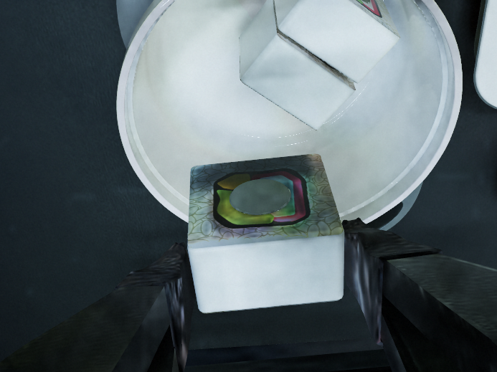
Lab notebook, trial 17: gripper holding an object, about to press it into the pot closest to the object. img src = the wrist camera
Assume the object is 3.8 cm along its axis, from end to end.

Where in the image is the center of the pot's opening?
(289, 121)
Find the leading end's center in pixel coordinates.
(257, 190)
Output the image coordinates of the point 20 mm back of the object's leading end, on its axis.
(263, 231)
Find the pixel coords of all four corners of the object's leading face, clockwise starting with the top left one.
(190, 165), (320, 152), (321, 213), (200, 225)
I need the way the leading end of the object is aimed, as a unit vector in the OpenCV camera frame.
[-0.04, -0.58, 0.82]
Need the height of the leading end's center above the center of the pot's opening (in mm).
37
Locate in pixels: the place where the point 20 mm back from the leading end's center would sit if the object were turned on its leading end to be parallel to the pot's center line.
(262, 236)
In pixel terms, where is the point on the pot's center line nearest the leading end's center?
(302, 188)
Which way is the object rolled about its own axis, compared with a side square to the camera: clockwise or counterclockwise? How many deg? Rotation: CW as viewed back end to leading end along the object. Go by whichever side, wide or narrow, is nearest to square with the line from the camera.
2° clockwise
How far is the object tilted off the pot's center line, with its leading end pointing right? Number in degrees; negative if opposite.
-1
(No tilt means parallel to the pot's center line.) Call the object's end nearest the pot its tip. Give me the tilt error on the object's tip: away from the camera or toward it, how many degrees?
Away from the camera, 4°
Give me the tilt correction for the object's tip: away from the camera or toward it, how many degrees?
Toward the camera, 4°
